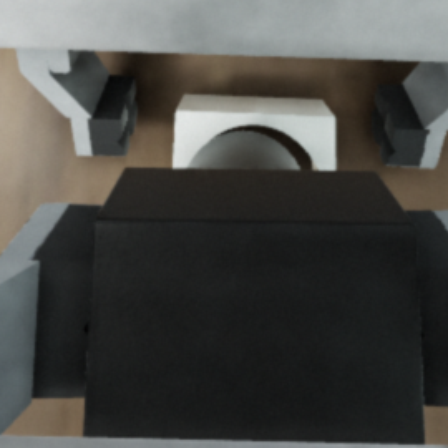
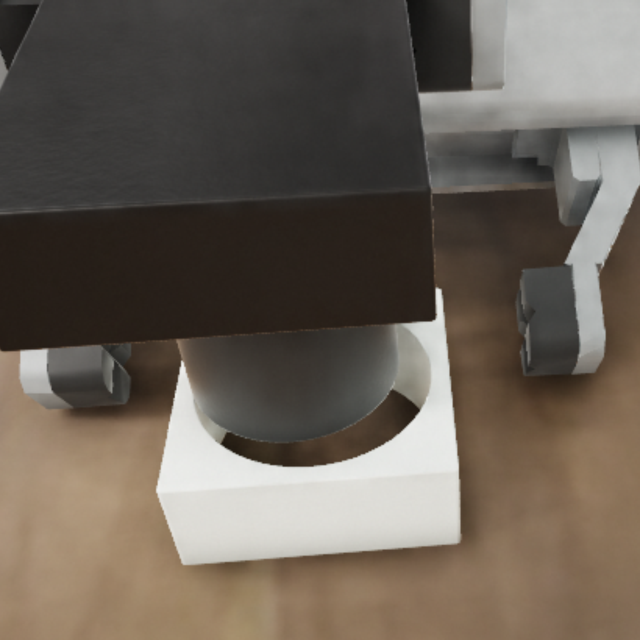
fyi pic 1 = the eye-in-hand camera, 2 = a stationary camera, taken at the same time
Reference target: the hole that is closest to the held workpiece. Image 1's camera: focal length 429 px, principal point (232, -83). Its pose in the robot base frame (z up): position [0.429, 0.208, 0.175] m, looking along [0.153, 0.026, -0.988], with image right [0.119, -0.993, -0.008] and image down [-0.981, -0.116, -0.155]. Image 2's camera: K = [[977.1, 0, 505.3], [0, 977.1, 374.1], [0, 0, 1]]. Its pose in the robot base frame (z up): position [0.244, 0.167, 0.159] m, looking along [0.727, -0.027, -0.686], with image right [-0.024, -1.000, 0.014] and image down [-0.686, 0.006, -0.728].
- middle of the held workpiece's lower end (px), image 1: (243, 196)
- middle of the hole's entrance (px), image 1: (253, 200)
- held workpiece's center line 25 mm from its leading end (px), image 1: (245, 253)
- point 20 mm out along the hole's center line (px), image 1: (256, 242)
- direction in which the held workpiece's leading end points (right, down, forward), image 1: [0.01, 0.14, 0.99]
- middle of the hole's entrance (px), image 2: (314, 378)
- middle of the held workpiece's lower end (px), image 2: (296, 367)
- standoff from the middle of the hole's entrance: 1.4 mm
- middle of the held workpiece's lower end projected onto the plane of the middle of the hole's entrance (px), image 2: (297, 373)
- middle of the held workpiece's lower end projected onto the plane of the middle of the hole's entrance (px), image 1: (243, 194)
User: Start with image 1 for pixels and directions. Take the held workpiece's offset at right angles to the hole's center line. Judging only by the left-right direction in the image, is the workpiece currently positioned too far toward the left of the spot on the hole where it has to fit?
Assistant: Yes
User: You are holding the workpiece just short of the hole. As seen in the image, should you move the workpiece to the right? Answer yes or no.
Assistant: Yes
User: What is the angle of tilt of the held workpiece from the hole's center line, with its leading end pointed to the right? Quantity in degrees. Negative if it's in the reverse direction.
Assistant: 0
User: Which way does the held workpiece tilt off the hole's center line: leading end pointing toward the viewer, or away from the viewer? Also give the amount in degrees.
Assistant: 1° toward
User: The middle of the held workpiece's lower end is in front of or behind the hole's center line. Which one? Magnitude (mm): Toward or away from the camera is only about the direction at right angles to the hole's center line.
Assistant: 1.8 mm in front
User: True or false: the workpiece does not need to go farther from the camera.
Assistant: False
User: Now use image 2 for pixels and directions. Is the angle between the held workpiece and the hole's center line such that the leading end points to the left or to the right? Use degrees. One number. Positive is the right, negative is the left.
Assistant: 0
